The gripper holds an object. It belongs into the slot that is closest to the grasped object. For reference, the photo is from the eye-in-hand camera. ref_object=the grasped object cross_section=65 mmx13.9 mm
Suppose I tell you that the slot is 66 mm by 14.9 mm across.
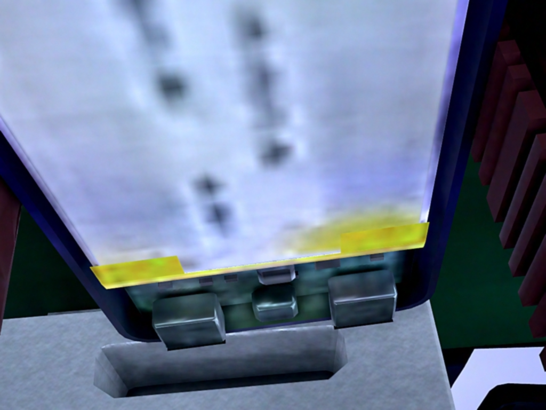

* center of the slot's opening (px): (220, 360)
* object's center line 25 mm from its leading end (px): (264, 254)
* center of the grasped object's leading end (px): (277, 311)
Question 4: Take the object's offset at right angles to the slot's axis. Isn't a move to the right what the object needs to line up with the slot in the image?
No
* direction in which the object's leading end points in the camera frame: [0.10, 0.56, 0.82]
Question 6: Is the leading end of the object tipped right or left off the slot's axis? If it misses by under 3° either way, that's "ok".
right
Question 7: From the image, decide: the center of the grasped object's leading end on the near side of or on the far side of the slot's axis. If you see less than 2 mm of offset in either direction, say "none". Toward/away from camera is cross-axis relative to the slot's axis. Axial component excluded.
near side
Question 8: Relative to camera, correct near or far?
Far
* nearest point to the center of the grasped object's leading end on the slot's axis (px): (205, 305)
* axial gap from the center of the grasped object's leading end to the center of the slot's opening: 34 mm
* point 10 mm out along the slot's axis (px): (216, 346)
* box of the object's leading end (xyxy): [143, 270, 418, 354]
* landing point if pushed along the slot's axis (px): (280, 366)
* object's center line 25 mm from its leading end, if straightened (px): (273, 253)
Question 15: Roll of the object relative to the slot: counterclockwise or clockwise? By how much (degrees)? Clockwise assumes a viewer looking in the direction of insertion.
1° counterclockwise
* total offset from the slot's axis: 16 mm
